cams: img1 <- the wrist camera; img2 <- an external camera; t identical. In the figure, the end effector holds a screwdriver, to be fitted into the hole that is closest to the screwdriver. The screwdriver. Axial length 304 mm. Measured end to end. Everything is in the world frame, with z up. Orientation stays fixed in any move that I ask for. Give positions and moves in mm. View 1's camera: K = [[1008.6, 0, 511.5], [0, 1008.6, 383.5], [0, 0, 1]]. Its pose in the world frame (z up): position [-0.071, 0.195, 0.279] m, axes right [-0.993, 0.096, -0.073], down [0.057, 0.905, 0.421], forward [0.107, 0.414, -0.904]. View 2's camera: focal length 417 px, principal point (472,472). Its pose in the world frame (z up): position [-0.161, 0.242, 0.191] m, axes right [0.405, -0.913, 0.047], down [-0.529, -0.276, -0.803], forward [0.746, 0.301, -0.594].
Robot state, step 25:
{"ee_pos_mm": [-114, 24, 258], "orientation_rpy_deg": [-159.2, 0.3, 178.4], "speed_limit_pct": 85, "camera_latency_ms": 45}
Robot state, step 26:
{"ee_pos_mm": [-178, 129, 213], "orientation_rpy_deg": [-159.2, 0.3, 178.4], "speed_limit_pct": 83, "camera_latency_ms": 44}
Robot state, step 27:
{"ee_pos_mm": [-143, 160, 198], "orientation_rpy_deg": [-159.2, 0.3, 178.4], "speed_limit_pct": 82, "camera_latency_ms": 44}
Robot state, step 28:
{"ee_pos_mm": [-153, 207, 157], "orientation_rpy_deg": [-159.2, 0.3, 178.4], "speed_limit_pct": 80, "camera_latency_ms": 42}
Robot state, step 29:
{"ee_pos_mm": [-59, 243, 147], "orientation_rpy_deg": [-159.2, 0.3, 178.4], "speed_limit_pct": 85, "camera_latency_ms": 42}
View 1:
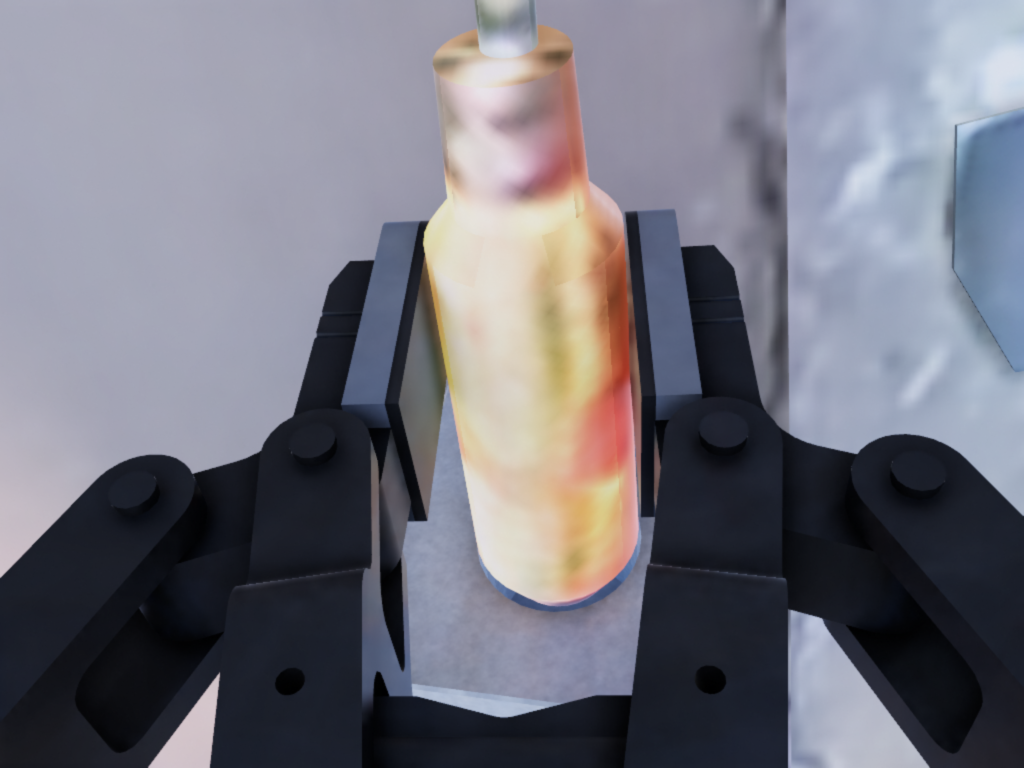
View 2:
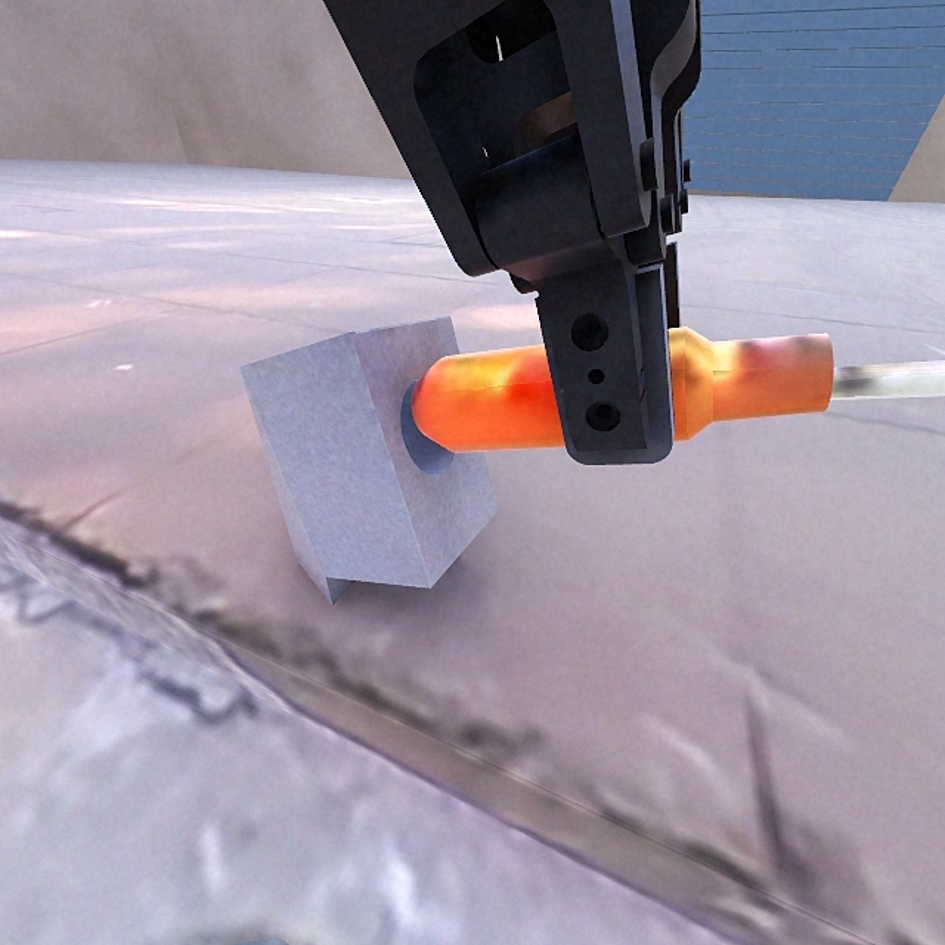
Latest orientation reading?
[-159.2, 0.3, 178.4]
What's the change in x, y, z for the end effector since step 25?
[55, 219, -111]
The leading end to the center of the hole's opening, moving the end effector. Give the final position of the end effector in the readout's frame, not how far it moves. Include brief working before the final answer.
Now at [-59, 243, 147]
Move by [1, -1, -7]
x: -59 + 1 = -58
y: 243 - 1 = 242
z: 147 - 7 = 140
Answer: [-58, 242, 140]
